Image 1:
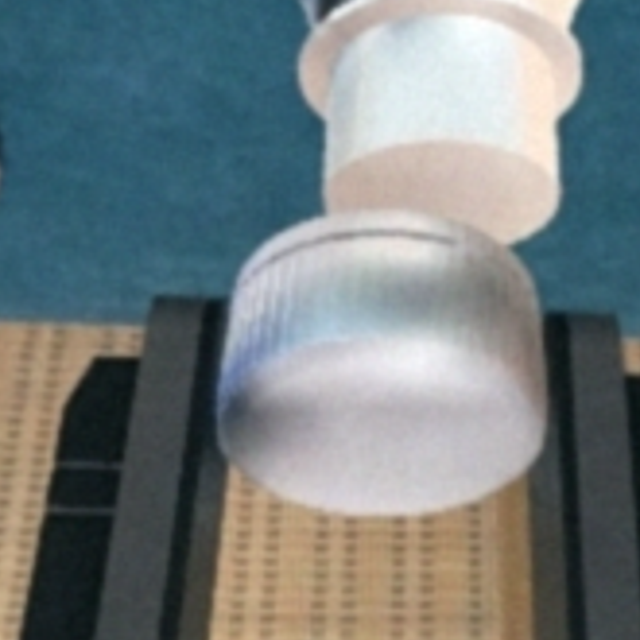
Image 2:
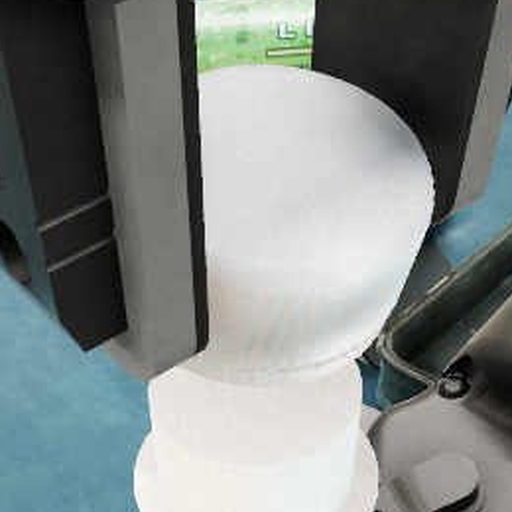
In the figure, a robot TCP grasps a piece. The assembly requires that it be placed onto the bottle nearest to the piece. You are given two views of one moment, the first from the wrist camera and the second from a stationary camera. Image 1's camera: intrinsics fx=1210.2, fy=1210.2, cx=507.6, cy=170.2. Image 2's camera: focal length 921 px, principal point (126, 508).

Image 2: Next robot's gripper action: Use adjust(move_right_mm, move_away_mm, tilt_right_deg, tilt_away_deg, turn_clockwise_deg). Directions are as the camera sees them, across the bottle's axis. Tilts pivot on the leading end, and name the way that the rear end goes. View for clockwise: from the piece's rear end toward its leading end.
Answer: adjust(0.2, -8.9, -8, 8, 0)
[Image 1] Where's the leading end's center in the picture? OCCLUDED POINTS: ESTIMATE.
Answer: (387, 304)
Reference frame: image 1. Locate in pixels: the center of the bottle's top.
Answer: (442, 203)
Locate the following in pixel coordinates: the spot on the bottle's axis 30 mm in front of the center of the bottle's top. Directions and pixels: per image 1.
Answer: (443, 480)
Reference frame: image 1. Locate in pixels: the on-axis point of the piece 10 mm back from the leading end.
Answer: (384, 383)
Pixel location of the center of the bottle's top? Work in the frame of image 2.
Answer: (253, 384)
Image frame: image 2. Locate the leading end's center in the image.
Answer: (251, 278)
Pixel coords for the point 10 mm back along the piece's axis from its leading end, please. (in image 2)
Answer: (264, 213)
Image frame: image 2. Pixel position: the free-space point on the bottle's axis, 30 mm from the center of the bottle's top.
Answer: (254, 155)
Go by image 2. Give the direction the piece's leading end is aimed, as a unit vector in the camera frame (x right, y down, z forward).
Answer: [-0.02, 0.49, 0.87]
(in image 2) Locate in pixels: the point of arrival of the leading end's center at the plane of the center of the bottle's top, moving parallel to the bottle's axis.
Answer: (251, 334)
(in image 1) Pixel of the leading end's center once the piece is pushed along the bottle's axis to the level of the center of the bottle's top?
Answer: (388, 233)
